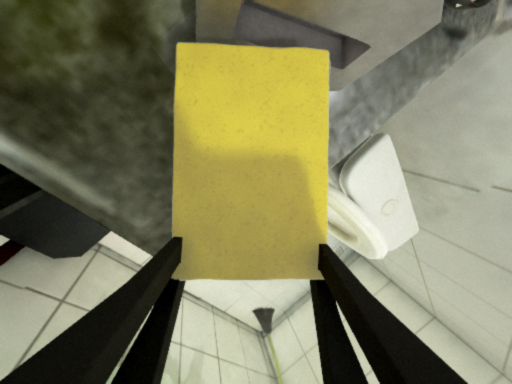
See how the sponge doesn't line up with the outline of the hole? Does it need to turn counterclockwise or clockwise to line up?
clockwise
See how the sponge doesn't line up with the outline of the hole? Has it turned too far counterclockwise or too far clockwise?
counterclockwise
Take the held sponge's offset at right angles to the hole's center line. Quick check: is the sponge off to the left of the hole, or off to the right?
It's off to the left.
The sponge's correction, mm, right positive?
25 mm
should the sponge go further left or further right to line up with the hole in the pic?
further right
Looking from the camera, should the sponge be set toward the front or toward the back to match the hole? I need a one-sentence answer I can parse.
It should be set toward the back.
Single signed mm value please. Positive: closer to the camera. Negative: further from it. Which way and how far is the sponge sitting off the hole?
7
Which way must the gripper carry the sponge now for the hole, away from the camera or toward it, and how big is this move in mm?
Away from the camera, 7 mm.
